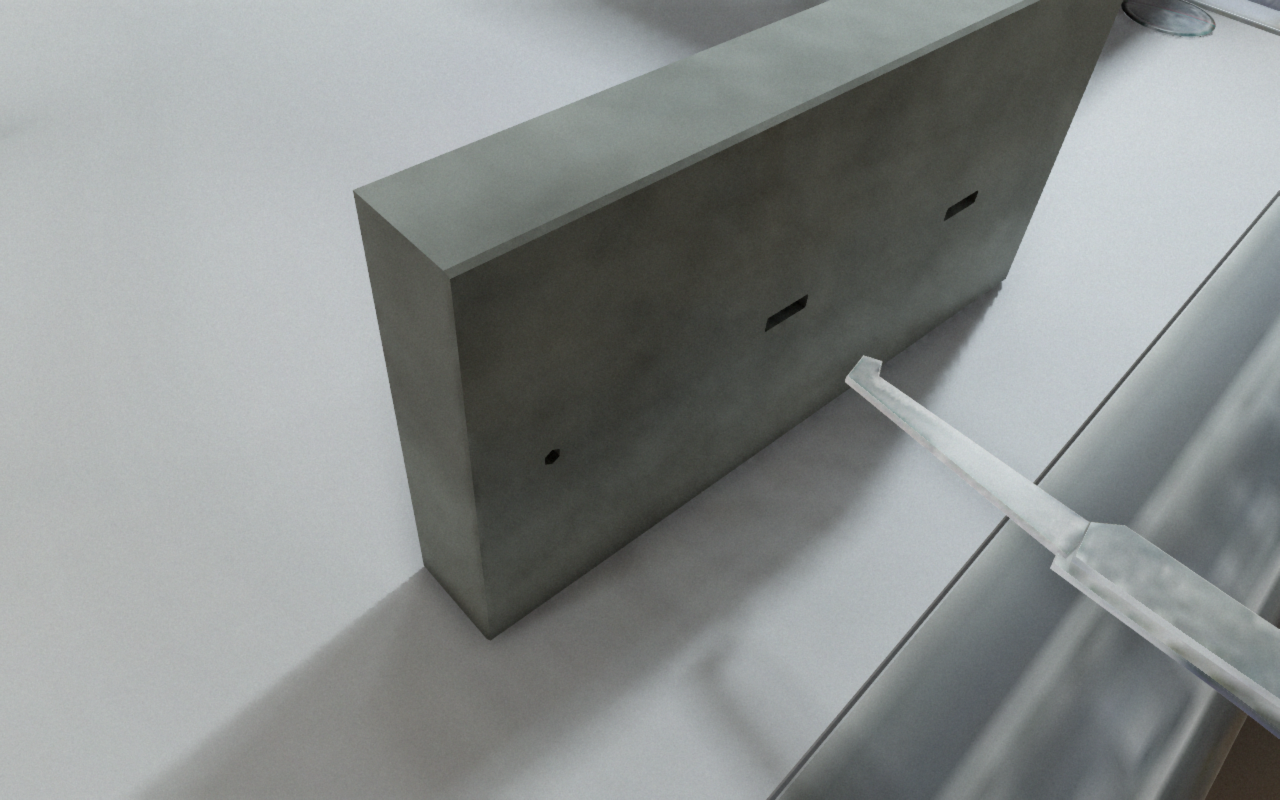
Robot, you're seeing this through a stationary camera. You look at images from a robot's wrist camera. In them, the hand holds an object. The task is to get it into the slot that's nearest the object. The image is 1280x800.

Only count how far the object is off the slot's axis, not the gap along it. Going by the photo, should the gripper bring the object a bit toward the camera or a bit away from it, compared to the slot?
A bit toward the camera, 3.1 mm.
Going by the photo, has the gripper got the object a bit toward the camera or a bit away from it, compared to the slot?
A bit away from the camera, 3.1 mm.
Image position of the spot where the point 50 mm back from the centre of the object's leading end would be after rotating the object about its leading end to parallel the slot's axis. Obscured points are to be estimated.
[1204, 617]
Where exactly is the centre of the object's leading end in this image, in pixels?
[851, 364]
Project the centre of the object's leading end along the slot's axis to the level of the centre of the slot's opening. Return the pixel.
[792, 321]
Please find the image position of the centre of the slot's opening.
[786, 312]
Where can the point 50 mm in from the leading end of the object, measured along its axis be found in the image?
[1206, 615]
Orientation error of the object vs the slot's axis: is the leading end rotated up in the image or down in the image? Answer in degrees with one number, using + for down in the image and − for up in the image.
0
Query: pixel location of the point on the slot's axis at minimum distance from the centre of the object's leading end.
[847, 356]
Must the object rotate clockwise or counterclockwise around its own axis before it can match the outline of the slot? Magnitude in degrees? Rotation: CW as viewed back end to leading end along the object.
Counterclockwise, 1°
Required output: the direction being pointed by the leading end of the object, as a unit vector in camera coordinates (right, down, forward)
[-0.64, -0.55, 0.53]
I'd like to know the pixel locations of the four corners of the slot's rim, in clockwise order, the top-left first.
[767, 318], [808, 293], [805, 307], [764, 332]
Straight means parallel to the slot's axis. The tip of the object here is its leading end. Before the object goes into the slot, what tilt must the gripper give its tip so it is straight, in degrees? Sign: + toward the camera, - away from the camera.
+3°
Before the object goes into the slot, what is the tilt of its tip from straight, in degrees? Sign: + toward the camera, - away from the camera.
-3°
